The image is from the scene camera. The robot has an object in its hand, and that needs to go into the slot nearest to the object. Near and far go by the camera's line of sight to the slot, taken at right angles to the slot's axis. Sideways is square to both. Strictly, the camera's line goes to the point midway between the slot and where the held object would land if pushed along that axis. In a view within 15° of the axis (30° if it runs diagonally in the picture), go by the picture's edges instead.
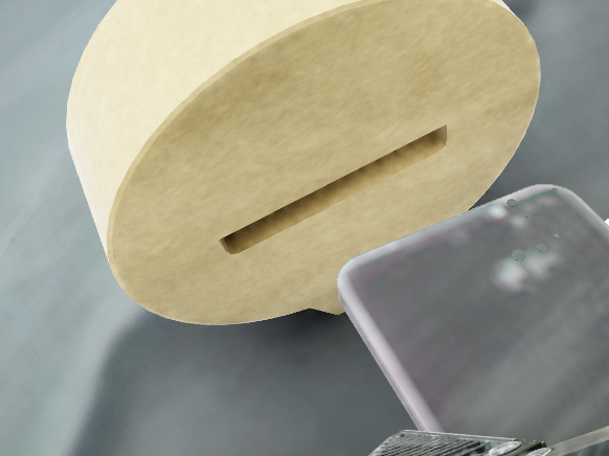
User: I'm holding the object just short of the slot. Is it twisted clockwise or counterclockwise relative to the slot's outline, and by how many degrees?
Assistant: Clockwise, 12 degrees.

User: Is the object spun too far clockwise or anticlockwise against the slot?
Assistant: clockwise

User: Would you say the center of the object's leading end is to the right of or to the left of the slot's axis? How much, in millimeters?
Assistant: Right, 22 mm

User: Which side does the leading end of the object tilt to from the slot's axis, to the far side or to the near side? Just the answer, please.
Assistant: Far side

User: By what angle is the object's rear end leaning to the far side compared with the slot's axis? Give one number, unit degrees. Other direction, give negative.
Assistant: -7

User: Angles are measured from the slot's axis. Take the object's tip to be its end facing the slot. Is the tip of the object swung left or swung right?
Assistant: It's swung left.

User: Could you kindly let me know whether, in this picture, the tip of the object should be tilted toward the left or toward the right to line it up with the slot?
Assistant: The tip should be tilted toward the right.

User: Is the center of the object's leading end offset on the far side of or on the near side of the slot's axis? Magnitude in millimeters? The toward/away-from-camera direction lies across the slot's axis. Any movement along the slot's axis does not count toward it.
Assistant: Near side, 7 mm

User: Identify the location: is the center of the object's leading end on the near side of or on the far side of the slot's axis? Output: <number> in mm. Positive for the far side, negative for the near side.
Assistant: -7

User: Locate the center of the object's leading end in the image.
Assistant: [443, 227]

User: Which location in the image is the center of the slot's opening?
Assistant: [336, 192]

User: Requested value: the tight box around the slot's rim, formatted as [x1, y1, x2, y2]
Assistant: [218, 124, 447, 257]

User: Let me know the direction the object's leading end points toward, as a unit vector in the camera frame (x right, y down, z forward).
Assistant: [-0.39, -0.66, 0.64]

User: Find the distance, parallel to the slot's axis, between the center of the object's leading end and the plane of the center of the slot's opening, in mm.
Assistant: 35 mm

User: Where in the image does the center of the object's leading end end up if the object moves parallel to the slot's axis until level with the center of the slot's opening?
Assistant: [387, 145]

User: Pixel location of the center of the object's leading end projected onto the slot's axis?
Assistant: [385, 275]

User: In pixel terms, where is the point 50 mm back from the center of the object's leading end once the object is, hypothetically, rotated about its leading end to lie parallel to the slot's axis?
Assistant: [542, 372]
